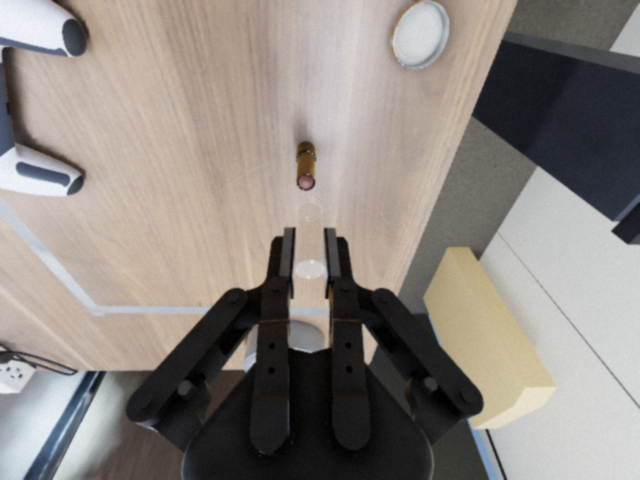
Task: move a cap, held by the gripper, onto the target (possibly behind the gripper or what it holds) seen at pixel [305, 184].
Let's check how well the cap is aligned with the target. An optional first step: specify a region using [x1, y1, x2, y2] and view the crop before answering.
[260, 160, 360, 260]
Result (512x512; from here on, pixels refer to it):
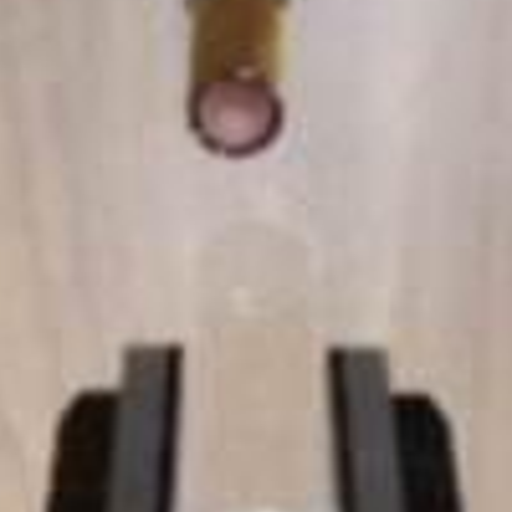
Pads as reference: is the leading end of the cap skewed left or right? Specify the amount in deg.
1° left
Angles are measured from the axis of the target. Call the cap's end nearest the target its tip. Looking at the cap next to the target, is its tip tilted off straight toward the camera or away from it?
Its tip is tilted off toward the camera.
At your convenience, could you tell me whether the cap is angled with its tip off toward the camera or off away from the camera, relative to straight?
Toward
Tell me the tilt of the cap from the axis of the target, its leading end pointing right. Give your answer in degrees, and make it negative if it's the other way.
0
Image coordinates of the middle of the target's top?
(234, 126)
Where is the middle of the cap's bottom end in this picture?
(251, 246)
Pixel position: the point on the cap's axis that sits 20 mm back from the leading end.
(253, 352)
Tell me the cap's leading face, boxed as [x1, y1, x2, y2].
[184, 194, 318, 295]
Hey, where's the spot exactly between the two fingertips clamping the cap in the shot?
(255, 441)
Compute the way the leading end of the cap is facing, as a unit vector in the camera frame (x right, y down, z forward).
[-0.03, -0.74, 0.67]
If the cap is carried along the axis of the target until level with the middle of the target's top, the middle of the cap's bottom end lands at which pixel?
(250, 125)
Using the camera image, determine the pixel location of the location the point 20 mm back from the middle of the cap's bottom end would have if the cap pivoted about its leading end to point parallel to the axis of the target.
(252, 340)
